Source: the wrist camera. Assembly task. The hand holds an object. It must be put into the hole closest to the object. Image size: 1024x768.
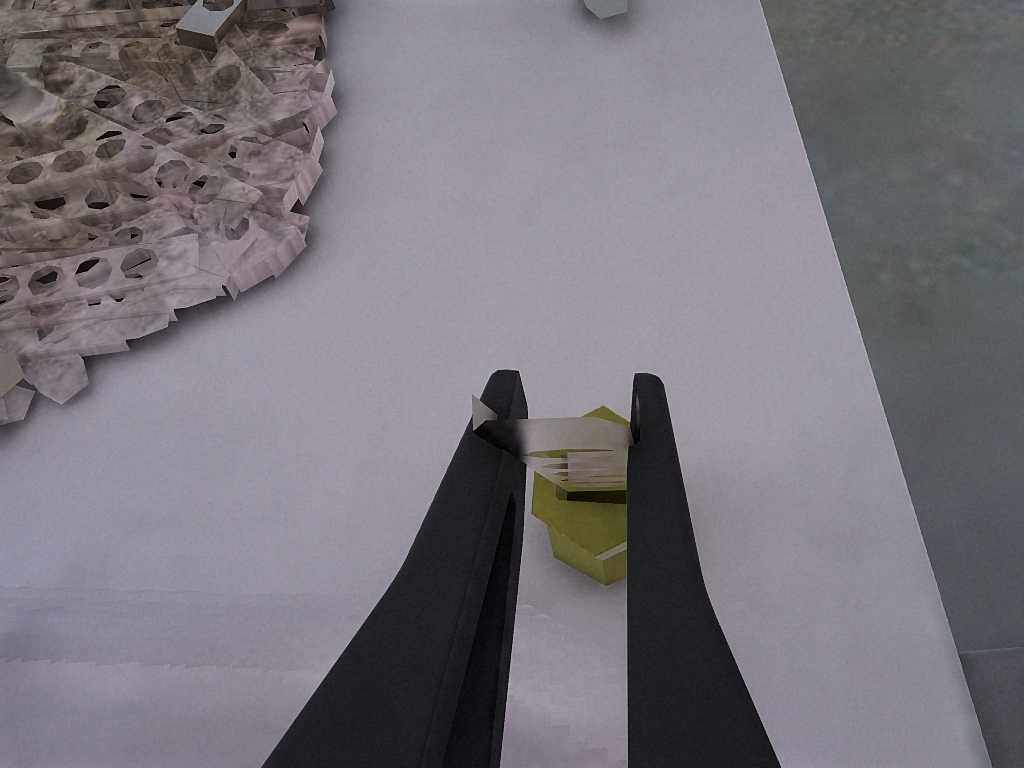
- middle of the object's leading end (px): [606, 471]
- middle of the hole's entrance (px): [599, 479]
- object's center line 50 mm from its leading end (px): [589, 438]
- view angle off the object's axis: 7°
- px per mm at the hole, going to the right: 4.8
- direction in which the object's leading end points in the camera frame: [0.14, 0.18, 0.97]

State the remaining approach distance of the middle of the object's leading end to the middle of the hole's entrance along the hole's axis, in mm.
Hard to tell from nearly end-on: roughly 0 to 22 mm. A look from the side would help.
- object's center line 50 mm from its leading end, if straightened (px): [592, 435]
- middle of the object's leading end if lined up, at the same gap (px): [596, 475]
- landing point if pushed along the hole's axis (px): [608, 475]

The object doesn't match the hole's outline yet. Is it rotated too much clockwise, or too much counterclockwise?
It's rotated too much counterclockwise.

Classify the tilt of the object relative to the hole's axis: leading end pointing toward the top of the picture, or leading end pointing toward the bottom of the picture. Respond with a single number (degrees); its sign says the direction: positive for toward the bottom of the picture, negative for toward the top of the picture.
-1

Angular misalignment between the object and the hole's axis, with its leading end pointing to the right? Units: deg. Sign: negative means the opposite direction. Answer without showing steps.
1

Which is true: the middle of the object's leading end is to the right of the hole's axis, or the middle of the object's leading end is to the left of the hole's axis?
right

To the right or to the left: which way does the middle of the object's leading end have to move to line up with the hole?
left

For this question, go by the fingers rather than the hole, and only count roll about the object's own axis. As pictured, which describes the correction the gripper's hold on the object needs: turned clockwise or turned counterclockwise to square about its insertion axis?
It needs to be turned clockwise.

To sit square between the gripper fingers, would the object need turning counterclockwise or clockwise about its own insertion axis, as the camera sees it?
Clockwise

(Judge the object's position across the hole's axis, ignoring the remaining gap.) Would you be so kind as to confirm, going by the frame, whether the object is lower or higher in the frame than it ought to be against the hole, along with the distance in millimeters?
Higher, 0.9 mm

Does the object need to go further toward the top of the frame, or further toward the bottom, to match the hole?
Further toward the bottom
